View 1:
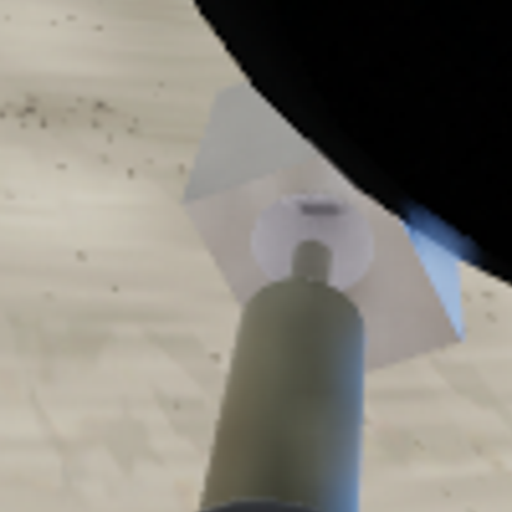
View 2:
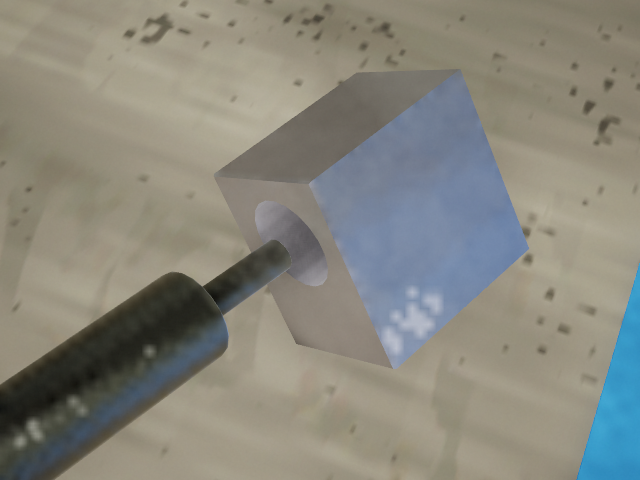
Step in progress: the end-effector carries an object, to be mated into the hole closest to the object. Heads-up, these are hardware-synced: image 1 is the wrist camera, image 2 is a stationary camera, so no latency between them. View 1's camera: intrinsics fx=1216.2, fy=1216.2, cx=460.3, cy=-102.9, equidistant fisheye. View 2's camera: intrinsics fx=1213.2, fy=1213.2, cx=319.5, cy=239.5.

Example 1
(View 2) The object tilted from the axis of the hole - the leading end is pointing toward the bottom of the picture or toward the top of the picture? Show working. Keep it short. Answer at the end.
Leading end at (280, 253)
50 mm back along its center line: (110, 373)
If it were straight, that would be at (113, 383)
The difference has a component of 10.2 px toward the top of the picture
At about 4.75 px/mm, that's 10.2 / 4.75 = 2.1 mm
Its tail end leans asin(2.1 / 50) = 2° that way, so its leading end points toward the bottom of the picture
Final answer: Down

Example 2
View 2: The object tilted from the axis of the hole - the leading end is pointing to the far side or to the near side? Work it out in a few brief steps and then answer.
Leading end at (280, 253)
50 mm back along its center line: (110, 373)
If it were straight, that would be at (113, 383)
The difference has a component of 3.5 px to the near side
At about 1.41 px/mm, that's 3.5 / 1.41 = 2.5 mm
Its tail end leans asin(2.5 / 50) = 3° that way, so its leading end points to the far side
Final answer: Far side

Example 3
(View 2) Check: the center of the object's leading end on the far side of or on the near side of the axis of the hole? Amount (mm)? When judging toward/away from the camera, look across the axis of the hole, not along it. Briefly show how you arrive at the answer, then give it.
View 2: leading end at (280, 253), hole at (290, 243)
View 1: leading end at (312, 256), hole at (312, 245)
Let g be the gap along the axis, d the offset away from view 2's camera, and s the offset downward in view 2
s ≈ 0.3 mm
In view 2 it looks 3.3 mm out along the axis: 0.89 g + 0.46 d = 3.3
In view 1 it looks 0.2 mm across the axis (right is positive): -0.56 d + 0.83 s = 0.2
Solving: g = 3.7 mm, d = 0.1 mm
Final answer: Far side, 0.1 mm
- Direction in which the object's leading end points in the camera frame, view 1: [-0.05, -0.21, 0.98]
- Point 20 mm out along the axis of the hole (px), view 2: (228, 292)
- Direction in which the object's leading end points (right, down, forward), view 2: [0.70, -0.50, 0.52]
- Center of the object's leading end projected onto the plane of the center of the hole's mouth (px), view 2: (291, 245)
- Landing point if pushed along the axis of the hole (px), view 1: (313, 246)
